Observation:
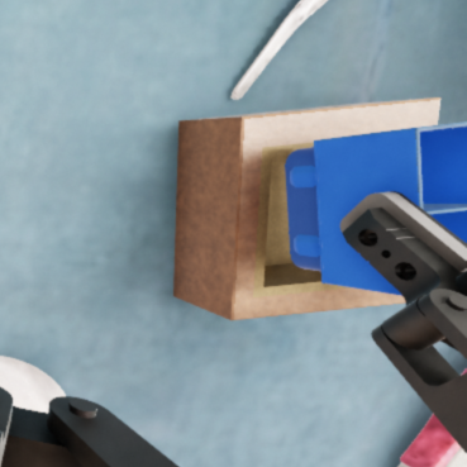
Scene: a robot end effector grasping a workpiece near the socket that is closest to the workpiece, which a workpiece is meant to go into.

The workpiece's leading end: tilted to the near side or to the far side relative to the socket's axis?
far side

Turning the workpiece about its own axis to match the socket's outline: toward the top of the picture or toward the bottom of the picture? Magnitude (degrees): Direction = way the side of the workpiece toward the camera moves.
1° up

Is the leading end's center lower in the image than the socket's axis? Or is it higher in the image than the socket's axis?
higher

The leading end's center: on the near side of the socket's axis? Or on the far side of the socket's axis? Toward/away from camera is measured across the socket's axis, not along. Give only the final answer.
near side

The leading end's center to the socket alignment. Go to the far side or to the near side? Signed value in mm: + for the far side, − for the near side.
9.7

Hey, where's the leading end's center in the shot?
(347, 204)

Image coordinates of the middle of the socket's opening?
(333, 217)

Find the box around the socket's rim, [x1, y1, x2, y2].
[263, 143, 406, 287]

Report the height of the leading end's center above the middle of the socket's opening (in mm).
13.0

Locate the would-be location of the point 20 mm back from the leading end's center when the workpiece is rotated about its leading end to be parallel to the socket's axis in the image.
(398, 210)

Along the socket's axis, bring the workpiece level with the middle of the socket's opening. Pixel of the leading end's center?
(319, 201)
